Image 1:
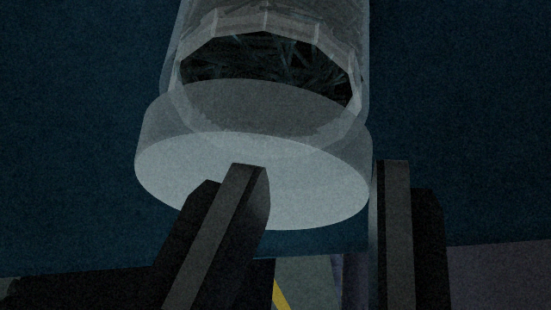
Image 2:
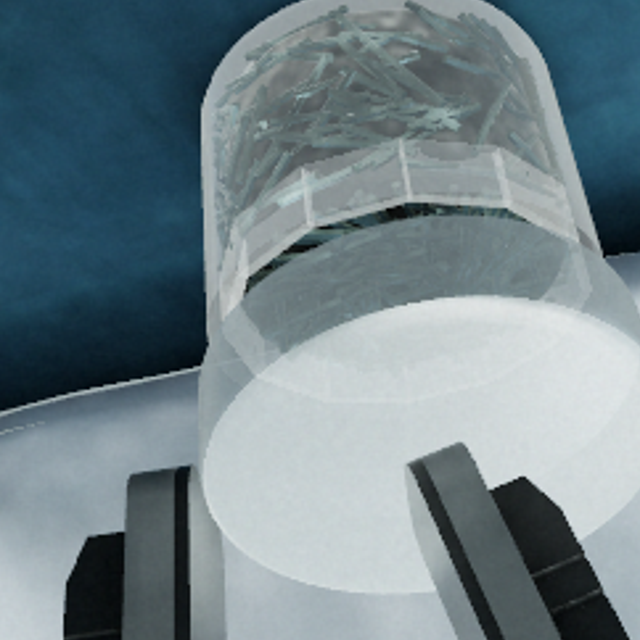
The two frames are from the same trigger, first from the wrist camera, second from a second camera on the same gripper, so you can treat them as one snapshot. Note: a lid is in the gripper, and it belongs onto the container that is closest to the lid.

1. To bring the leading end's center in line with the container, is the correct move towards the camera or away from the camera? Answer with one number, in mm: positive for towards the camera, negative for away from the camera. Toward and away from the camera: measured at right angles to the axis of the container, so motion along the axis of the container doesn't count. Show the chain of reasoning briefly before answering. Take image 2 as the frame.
Image 2: leading end at (425,382), container at (409,311)
Image 1: leading end at (257,142), container at (263,100)
Let g be the gap along the axis, d the offset away from image 2's camera, and s the offset to the right in image 2
s ≈ 0.5 mm
In image 2 it looks 8.9 mm out along the axis: 0.84 g + 0.55 d = 8.9
In image 1 it looks 10.0 mm out along the axis: 0.75 g - 0.65 d + 0.12 s = 10.0
Solving: g = 11.7 mm, d = -1.7 mm
=> -1.7
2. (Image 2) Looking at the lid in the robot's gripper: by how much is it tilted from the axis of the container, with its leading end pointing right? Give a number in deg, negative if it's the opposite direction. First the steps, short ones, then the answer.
Leading end at (425,382)
10 mm back along its center line: (439,449)
If it were straight, that would be at (437,457)
The difference has a component of 2.5 px right
At about 8.68 px/mm, that's 2.5 / 8.68 = 0.3 mm
Its rear end leans asin(0.3 / 10) = 2° that way, so its leading end points left
=> -2
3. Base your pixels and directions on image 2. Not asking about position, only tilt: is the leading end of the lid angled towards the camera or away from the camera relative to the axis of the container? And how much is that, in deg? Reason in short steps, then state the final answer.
Leading end at (425,382)
10 mm back along its center line: (439,449)
If it were straight, that would be at (437,457)
The difference has a component of 7.0 px towards the camera
At about 3.9 px/mm, that's 7.0 / 3.9 = 1.8 mm
Its rear end leans asin(1.8 / 10) = 10° that way, so its leading end points away from the camera
=> Away, 10°
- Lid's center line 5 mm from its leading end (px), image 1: (255,161)
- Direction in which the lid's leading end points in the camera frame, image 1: [0.10, -0.89, 0.45]
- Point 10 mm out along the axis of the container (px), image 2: (420,378)
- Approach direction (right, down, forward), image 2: [-0.15, -0.77, 0.62]
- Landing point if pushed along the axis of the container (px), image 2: (412,303)
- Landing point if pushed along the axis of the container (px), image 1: (262,105)
